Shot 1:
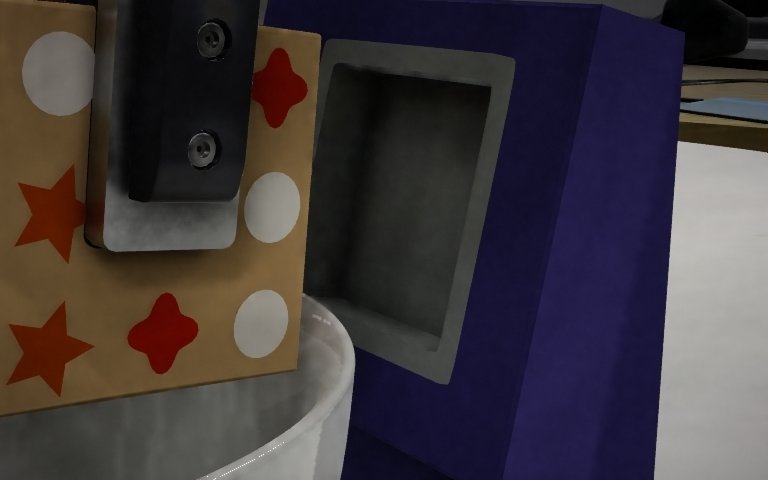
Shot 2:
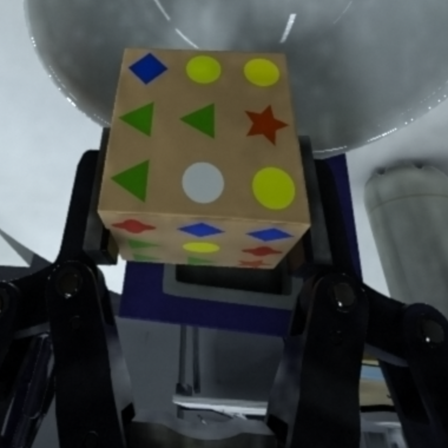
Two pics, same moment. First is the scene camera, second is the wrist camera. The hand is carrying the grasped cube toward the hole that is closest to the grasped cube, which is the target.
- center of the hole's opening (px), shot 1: [381, 197]
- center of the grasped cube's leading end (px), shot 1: [213, 185]
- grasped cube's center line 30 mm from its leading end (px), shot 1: [58, 187]
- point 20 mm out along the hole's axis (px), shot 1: [309, 186]
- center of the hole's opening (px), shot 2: [234, 224]
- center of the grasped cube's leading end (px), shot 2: [198, 189]
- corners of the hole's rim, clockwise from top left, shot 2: [184, 162], [286, 175], [293, 296], [174, 282]
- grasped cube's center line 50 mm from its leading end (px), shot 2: [201, 127]
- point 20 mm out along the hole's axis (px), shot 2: [244, 217]
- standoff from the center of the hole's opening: 59.7 mm
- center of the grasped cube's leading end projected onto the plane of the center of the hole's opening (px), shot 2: [181, 217]
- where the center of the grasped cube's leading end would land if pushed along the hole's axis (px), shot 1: [462, 221]
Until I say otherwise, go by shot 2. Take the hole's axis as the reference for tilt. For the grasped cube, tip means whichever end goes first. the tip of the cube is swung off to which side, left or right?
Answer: right
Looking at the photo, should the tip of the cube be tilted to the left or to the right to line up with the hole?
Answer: To the left.
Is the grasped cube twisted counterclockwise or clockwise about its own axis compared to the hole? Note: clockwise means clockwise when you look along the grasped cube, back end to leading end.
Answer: counterclockwise
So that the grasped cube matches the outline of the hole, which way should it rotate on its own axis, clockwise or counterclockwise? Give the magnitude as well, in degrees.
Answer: clockwise, 3°
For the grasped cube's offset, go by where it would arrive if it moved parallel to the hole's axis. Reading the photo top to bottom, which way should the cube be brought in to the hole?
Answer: Toward the bottom
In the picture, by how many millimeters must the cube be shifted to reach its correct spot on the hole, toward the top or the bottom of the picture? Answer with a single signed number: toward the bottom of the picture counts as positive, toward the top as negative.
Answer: +3.4 mm
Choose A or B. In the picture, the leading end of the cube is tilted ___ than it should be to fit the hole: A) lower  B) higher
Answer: A
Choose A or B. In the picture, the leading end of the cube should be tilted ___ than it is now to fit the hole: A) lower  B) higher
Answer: B
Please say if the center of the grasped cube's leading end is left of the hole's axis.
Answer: yes
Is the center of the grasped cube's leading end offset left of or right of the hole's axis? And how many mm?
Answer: left, 27.8 mm
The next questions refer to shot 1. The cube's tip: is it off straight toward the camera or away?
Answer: Away, by 8°.
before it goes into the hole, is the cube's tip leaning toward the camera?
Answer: no
